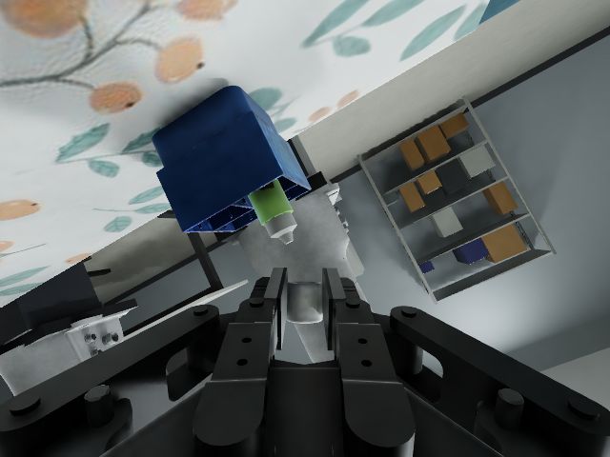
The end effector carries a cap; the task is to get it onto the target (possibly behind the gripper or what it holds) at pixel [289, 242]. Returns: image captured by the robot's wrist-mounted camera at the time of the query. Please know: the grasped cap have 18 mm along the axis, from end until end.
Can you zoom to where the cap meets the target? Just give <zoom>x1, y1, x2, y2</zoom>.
<zoom>250, 210, 390, 350</zoom>
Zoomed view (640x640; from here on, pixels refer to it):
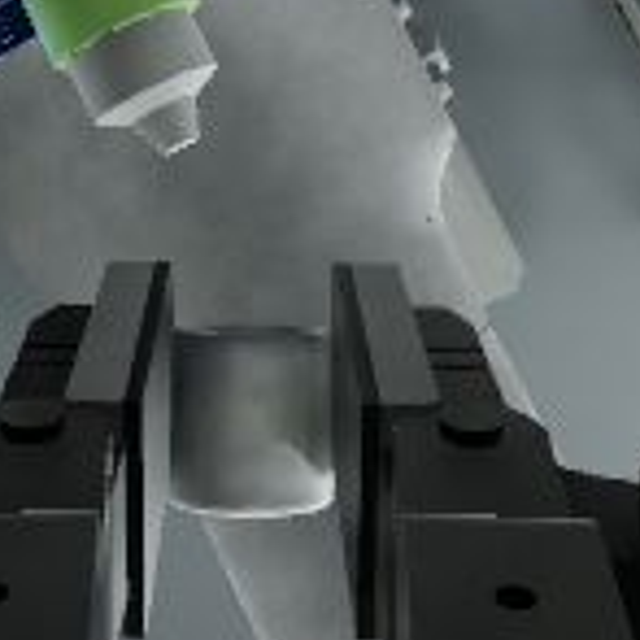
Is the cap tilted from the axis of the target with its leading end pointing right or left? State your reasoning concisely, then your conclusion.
Leading end at (251, 329)
10 mm back along its center line: (250, 423)
If it were straight, that would be at (292, 413)
The difference has a component of 42.0 px left
At about 9.33 px/mm, that's 42.0 / 9.33 = 4.5 mm
Its rear end leans asin(4.5 / 10) = 27° that way, so its leading end points right
Answer: right
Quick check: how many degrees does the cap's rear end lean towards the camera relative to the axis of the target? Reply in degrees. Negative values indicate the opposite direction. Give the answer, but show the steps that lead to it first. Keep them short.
If it were straight, the cap would be seen about 93° from end-on
It's seen about 93° from end-on
Its rear end leans 93 - 93 = 0°
Answer: 0
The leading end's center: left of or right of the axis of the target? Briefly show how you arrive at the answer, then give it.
Leading end at (251, 329), target at (180, 146)
Gap along the axis ≈ 21.4 mm
Pushed straight on, it lands at (165, 151)
Its miss has a component of 16.7 px left
Scale that way ≈ 9.05 px/mm
Offset = 16.7 / 9.05 = 1.8 mm
Answer: left
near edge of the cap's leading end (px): (252, 334)
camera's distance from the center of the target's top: 16.4 cm
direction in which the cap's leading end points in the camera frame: [0.01, -0.99, 0.11]
